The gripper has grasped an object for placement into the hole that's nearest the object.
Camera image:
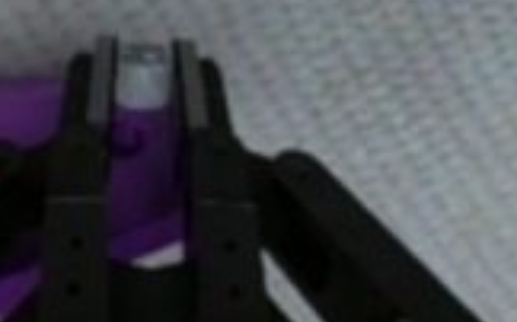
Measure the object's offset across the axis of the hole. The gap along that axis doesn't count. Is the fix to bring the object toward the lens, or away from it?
Away from the lens, 2 mm.
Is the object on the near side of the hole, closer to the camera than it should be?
Yes
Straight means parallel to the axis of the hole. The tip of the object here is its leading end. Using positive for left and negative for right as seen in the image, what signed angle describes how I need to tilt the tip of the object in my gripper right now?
6°
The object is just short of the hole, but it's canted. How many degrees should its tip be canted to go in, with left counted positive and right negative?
+6°
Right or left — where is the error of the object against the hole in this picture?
Right
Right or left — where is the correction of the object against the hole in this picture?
Left
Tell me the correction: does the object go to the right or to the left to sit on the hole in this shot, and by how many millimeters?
To the left, 5 millimeters
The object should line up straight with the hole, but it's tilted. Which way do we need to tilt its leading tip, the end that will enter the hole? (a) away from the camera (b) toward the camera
a
